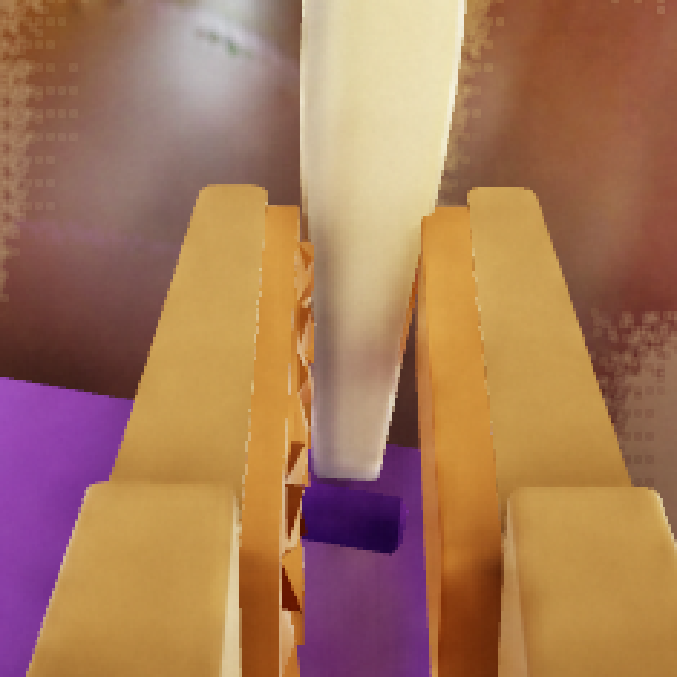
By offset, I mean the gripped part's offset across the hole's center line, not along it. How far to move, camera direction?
1.6 mm toward the camera.

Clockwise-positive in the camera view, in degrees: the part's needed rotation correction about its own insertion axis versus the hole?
9°

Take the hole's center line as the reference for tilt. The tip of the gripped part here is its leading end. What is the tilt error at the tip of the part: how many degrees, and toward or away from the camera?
12° toward the camera
